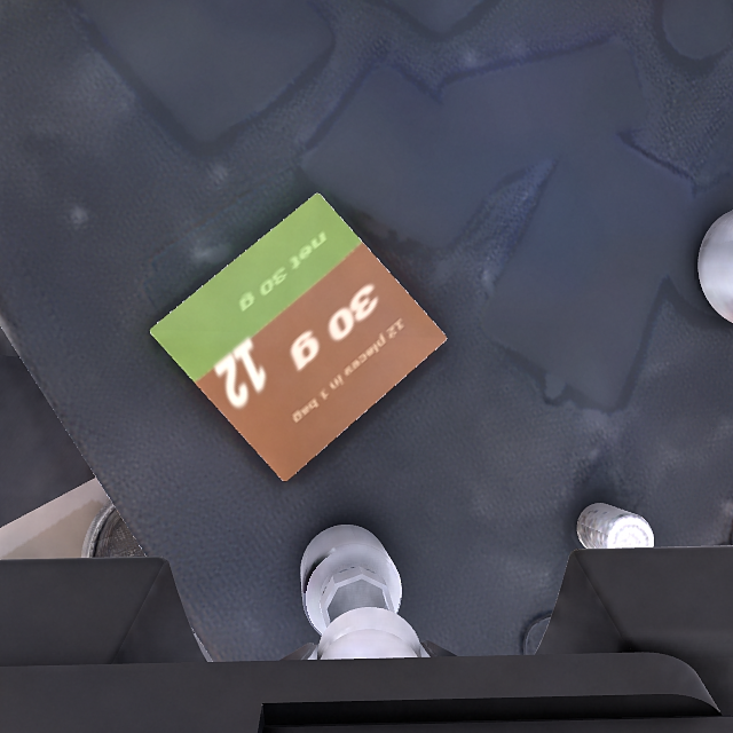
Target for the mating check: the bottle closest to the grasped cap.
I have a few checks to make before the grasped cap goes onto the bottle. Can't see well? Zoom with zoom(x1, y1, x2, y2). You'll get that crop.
zoom(270, 523, 480, 733)
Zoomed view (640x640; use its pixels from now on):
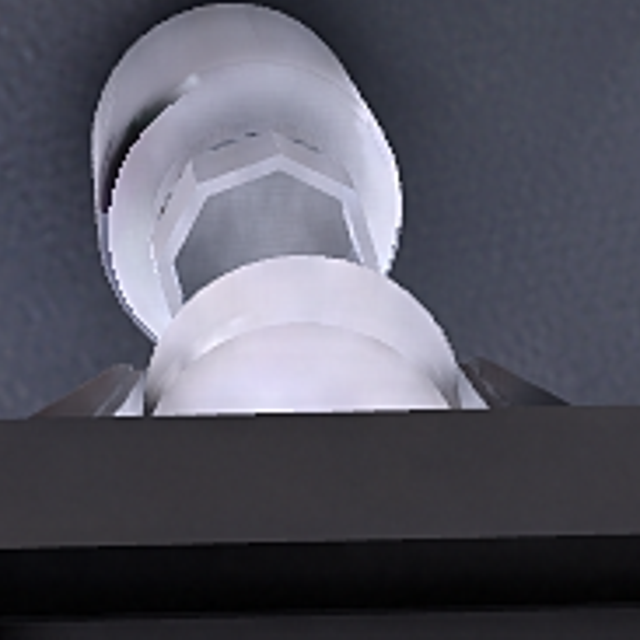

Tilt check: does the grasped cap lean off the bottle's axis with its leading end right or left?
Right

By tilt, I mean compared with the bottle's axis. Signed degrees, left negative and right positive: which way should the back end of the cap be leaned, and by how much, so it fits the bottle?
+11°

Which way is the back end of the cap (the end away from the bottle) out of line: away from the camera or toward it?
Away from the camera

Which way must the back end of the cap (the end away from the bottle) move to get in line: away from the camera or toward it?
Toward it

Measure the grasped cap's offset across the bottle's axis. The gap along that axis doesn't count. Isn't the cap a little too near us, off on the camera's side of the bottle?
No

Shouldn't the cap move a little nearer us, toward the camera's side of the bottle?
Yes
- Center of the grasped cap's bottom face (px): (302, 396)
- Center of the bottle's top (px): (270, 270)
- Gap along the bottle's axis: 19.4 mm
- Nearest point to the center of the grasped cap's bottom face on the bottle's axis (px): (302, 359)
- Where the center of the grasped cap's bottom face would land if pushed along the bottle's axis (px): (271, 302)
